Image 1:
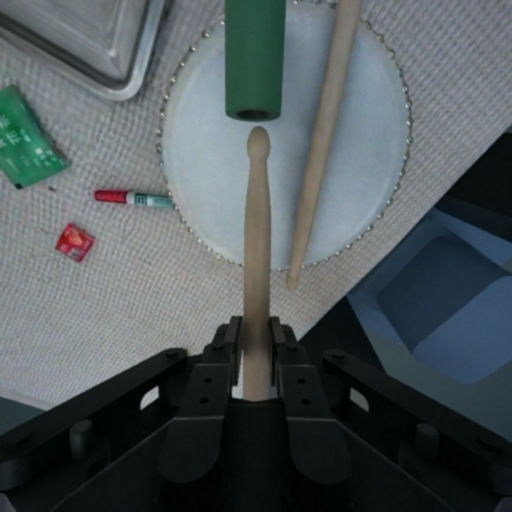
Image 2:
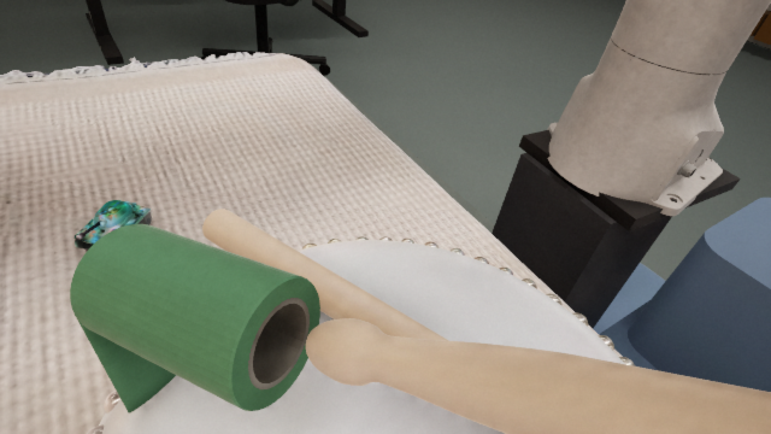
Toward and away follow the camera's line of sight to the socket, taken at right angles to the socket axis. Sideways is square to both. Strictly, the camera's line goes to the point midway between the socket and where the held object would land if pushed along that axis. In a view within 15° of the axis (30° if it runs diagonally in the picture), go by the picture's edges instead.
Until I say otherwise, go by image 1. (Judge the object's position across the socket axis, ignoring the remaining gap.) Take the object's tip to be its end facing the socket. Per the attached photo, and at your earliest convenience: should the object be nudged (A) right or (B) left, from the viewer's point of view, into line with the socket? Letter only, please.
B
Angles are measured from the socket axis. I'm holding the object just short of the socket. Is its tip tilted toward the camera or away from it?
Away from the camera.
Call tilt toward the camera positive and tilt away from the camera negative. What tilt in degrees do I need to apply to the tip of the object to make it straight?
+11.6°
